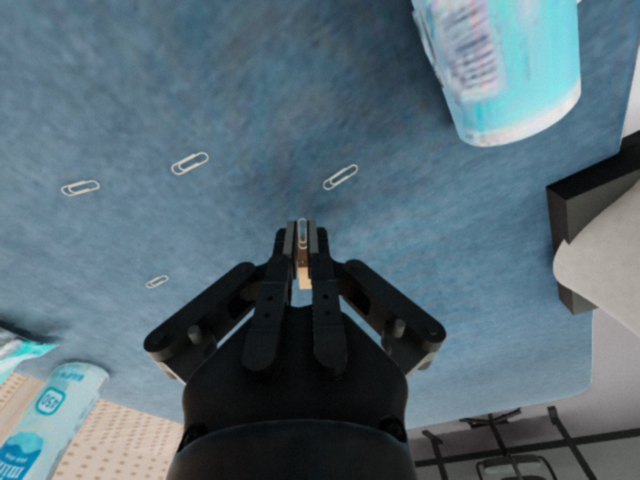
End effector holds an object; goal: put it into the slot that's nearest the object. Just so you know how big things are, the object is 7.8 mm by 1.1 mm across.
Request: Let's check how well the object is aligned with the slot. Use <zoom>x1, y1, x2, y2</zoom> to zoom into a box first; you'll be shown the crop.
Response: <zoom>260, 190, 360, 290</zoom>
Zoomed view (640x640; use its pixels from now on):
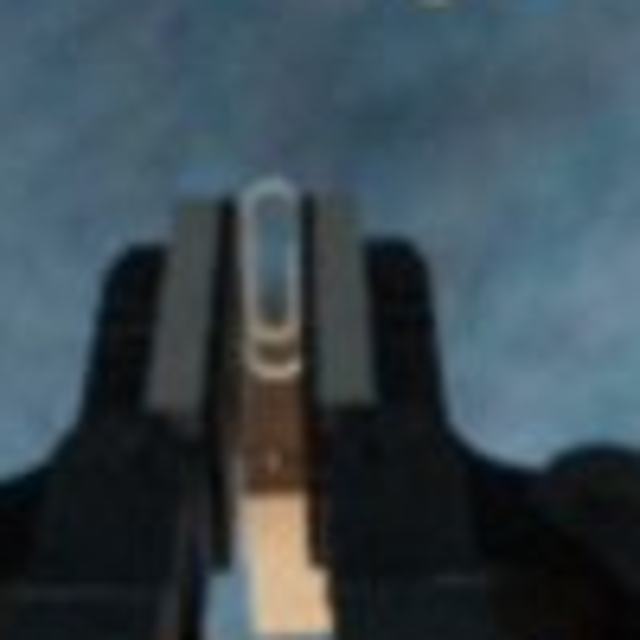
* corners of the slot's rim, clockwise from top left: [271, 453], [344, 450], [344, 463], [271, 466]

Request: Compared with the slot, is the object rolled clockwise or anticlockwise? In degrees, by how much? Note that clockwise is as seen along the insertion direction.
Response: Unclear from this view: somewhere between 10° clockwise and 23° anticlockwise. A closer look or another angle would help.
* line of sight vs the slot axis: 46°

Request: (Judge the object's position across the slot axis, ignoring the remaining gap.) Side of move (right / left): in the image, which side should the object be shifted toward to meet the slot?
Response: Right

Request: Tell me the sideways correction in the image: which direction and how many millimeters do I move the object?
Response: Right, 3.0 mm
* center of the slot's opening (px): [308, 458]
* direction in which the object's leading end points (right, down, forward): [0.00, 0.75, 0.66]
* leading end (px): [277, 375]
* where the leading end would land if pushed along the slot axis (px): [282, 434]
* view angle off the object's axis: 47°
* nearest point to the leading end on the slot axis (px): [304, 399]

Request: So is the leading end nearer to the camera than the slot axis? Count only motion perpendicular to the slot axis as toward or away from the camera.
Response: no
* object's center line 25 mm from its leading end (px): [268, 209]
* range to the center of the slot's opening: 19.9 cm

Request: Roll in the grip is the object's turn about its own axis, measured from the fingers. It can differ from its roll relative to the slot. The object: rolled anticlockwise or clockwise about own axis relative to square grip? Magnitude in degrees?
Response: Hard to tell from this view: somewhere between 23° clockwise and 11° anticlockwise. I'd look again from closer, or from another side.
